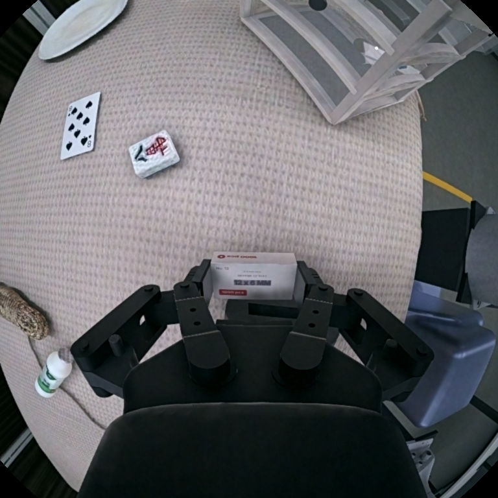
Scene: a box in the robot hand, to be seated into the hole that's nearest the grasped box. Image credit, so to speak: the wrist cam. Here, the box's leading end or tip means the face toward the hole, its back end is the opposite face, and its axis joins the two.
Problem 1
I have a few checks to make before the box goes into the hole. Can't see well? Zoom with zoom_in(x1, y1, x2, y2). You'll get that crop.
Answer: zoom_in(130, 190, 350, 410)
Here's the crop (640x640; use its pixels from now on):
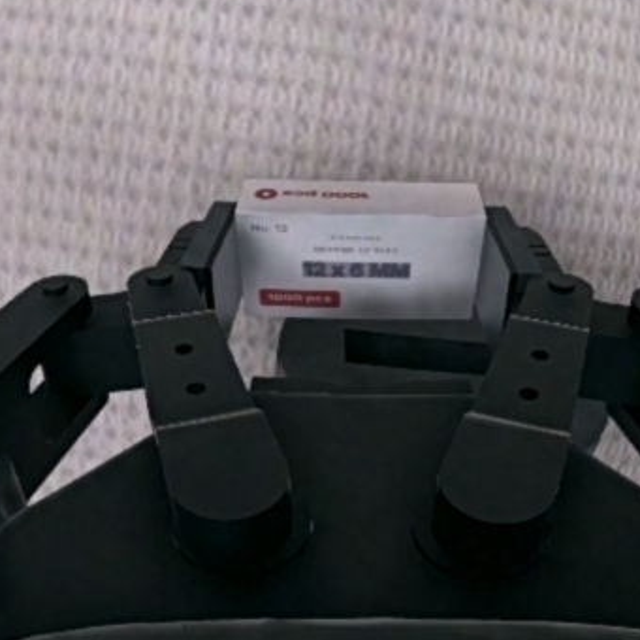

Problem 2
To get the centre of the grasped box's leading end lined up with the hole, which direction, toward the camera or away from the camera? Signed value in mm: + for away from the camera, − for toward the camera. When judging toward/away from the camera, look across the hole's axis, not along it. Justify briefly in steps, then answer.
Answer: Leading end at [358, 300], hole at [450, 355]
Gap along the axis ≈ 13.4 mm
Pushed straight in, it lands at [349, 344]
Its miss has a component of 11.2 px toward the camera
Scale that way ≈ 2.03 px/mm
Offset = 11.2 / 2.03 = 5.5 mm
=> +5.5

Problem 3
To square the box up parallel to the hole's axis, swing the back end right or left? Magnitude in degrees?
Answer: Right, 6°

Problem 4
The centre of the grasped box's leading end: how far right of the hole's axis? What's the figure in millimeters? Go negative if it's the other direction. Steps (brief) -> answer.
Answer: Leading end at [358, 300], hole at [450, 355]
Gap along the axis ≈ 13.4 mm
Pushed straight in, it lands at [349, 344]
Its miss has a component of 100.2 px left
Scale that way ≈ 3.82 px/mm
Offset = 100.2 / 3.82 = 26.2 mm
=> -26.2

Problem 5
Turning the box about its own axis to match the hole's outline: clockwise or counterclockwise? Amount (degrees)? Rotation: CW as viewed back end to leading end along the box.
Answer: Counterclockwise, 1°

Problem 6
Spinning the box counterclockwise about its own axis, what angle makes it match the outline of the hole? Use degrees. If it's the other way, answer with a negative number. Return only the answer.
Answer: +1

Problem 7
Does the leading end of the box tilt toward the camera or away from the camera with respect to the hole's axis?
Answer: Away

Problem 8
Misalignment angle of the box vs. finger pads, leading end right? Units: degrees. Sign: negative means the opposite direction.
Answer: 0

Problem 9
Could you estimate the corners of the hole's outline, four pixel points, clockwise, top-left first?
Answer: [344, 328], [539, 347], [556, 380], [345, 362]

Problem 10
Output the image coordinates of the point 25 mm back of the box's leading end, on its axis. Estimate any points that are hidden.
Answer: [360, 215]

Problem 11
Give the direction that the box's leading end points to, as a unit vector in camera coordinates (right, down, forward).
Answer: [-0.01, 0.88, 0.47]

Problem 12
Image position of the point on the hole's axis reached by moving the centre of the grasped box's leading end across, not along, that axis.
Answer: [461, 312]

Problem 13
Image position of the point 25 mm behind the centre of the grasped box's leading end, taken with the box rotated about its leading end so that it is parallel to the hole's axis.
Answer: [375, 208]
